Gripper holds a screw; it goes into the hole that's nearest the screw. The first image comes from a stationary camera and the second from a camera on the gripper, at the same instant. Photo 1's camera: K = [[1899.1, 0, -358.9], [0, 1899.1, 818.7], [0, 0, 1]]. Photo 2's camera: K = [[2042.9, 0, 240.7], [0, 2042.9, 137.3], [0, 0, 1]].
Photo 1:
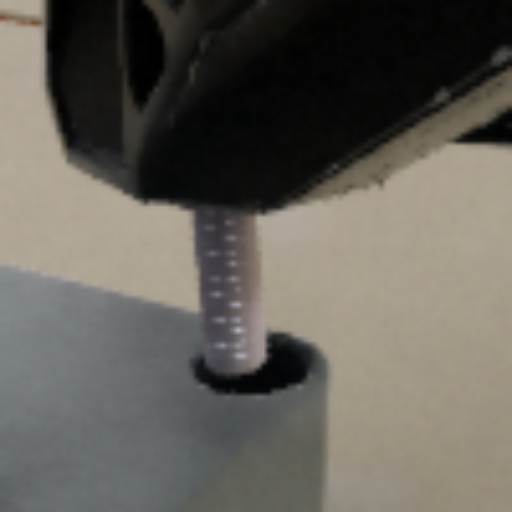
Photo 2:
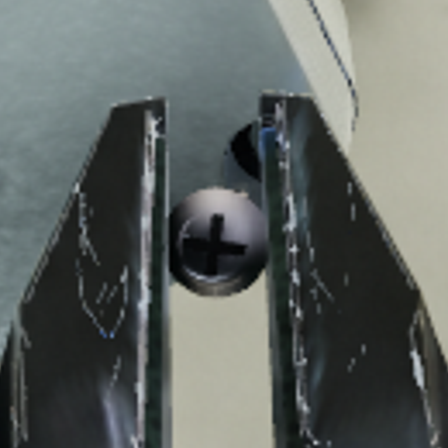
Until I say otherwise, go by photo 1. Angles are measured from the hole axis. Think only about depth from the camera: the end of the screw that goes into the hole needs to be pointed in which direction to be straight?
Away from the camera
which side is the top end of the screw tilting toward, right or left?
left
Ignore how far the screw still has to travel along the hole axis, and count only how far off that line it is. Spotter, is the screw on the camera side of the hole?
Yes
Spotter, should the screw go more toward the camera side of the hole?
No
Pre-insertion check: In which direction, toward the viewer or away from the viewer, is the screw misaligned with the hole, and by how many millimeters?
Toward the viewer, 4.5 mm
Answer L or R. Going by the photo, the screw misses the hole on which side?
L
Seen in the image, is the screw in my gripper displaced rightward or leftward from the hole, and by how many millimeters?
Leftward, 0.9 mm
